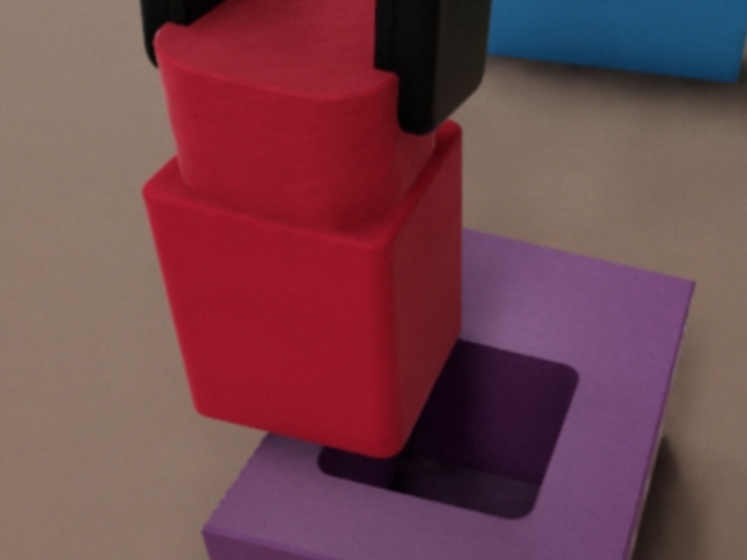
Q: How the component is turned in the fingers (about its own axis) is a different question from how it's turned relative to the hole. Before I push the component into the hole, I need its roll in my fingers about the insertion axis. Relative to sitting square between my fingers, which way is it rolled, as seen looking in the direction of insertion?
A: Counterclockwise

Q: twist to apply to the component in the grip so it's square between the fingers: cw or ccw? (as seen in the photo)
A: cw

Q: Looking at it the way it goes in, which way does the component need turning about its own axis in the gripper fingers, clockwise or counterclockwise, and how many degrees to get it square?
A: 2° clockwise

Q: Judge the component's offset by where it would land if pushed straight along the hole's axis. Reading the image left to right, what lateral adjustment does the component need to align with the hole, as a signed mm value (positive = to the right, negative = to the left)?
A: +17.0 mm

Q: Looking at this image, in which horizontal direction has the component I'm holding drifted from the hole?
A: To the left.

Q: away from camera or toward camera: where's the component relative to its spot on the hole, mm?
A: away from camera, 11.0 mm

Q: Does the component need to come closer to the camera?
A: Yes.
